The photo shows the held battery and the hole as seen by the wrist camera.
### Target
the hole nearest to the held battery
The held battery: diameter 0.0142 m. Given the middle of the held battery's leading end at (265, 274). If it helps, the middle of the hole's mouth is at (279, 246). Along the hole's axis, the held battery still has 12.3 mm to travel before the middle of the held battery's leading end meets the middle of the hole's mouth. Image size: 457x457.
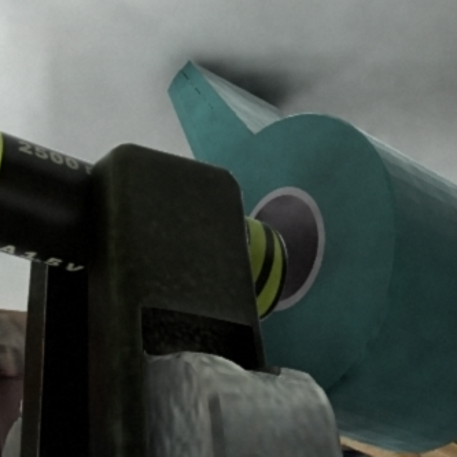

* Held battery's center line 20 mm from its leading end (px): (156, 239)
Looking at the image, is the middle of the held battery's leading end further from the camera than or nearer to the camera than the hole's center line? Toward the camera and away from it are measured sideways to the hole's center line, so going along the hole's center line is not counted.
Nearer
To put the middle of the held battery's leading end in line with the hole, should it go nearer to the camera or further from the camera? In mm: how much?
12.5 mm further
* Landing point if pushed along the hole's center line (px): (321, 297)
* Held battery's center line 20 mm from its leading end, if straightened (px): (164, 232)
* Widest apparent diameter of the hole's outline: 109 px
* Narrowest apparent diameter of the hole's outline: 72 px
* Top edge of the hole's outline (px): (294, 195)
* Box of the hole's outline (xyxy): [243, 194, 318, 302]
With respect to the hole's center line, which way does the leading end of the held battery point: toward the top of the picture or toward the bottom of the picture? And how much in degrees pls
4 degrees up
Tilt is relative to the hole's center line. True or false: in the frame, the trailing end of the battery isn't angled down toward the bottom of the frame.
False
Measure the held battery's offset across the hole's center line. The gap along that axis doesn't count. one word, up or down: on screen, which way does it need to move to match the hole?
up
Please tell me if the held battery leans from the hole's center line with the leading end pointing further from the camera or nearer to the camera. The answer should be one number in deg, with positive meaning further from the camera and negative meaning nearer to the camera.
-4
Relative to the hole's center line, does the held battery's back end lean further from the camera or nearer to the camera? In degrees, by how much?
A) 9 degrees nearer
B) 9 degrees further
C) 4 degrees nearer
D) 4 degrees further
D
